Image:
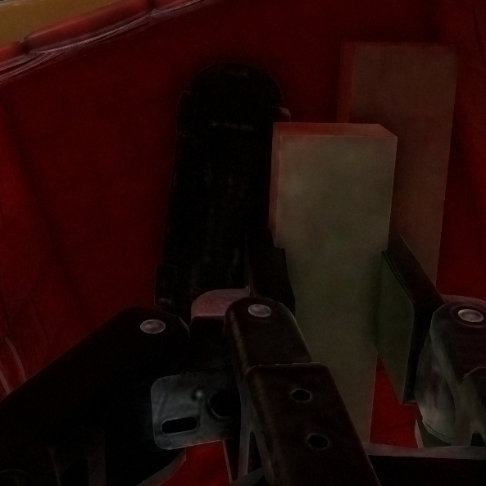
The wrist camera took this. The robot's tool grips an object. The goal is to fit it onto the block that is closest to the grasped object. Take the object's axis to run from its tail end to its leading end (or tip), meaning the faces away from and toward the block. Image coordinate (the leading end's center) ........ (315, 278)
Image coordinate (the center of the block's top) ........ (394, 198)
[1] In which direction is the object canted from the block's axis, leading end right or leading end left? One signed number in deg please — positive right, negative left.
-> 1
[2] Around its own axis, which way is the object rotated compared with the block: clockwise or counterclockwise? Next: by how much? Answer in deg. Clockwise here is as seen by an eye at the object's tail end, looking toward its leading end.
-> 0°
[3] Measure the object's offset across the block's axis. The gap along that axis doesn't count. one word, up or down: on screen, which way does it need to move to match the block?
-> up
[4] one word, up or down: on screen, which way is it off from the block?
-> down
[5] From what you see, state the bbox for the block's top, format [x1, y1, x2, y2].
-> [333, 43, 462, 338]
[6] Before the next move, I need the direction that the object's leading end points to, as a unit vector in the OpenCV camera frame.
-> [0.02, -0.25, 0.97]
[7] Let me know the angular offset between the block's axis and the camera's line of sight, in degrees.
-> 22°
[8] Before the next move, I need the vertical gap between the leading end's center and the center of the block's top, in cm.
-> 1.06 cm
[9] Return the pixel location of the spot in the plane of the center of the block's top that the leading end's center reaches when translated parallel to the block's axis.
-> (308, 263)
